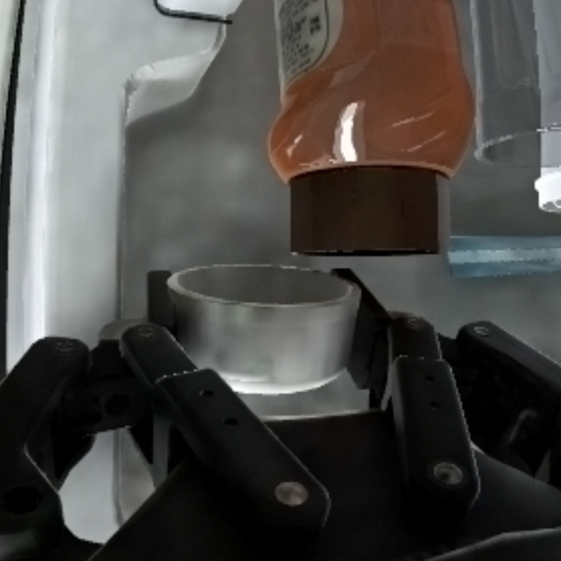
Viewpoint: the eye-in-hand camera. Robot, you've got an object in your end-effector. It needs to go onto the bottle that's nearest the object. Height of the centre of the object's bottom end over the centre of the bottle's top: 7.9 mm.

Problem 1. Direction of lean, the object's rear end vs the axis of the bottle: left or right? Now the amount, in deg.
3 degrees left
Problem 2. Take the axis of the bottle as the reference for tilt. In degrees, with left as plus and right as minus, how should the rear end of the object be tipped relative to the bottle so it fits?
-3°
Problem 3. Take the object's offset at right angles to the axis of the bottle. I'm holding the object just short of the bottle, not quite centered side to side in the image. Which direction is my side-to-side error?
Leftward.
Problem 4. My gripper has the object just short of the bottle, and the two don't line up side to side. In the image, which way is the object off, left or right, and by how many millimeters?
Left, 30.2 mm
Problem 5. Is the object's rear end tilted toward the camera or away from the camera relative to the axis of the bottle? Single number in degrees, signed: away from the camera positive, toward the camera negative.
11
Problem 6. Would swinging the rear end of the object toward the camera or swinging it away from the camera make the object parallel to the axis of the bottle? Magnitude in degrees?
11 degrees toward
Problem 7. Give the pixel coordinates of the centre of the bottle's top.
(369, 254)
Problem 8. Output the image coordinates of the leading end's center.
(264, 282)
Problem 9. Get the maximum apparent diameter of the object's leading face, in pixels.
194
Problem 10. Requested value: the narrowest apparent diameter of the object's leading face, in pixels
42
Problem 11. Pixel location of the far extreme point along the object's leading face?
(273, 265)
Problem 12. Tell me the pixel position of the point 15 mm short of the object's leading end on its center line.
(260, 333)
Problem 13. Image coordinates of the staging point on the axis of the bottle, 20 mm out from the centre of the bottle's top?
(368, 323)
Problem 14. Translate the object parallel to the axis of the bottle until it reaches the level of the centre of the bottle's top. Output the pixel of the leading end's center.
(264, 253)
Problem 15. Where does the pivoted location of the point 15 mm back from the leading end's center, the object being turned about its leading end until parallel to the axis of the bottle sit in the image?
(262, 335)
